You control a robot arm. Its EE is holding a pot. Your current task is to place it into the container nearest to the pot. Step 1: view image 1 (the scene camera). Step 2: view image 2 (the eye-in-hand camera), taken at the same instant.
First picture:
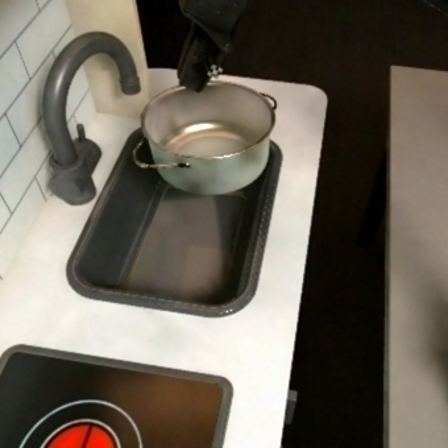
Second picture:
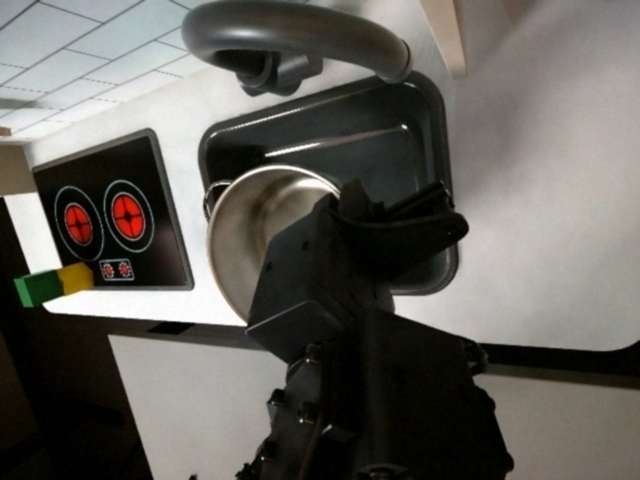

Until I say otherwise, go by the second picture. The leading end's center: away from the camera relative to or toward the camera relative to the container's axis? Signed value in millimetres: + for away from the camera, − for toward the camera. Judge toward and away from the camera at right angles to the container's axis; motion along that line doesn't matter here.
-13.8

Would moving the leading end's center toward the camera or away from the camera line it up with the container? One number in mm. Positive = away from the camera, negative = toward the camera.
13.8

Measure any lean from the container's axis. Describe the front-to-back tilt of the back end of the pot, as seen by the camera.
Leaning toward the camera

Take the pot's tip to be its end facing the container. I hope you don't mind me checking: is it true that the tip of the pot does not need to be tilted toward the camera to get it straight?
No

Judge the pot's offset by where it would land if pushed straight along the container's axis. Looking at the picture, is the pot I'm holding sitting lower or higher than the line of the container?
lower

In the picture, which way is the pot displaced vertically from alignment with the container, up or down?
Down
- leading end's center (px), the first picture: (212, 162)
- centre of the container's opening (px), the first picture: (184, 203)
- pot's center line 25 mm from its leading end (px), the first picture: (210, 140)
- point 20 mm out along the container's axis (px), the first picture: (182, 189)
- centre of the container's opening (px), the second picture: (308, 203)
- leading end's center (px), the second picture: (313, 241)
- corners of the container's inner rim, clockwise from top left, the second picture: (197, 137), (428, 72), (450, 288), (231, 287)
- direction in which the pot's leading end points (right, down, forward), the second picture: [0.37, -0.21, 0.90]
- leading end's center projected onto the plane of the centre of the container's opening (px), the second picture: (334, 230)
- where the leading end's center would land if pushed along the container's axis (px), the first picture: (214, 192)
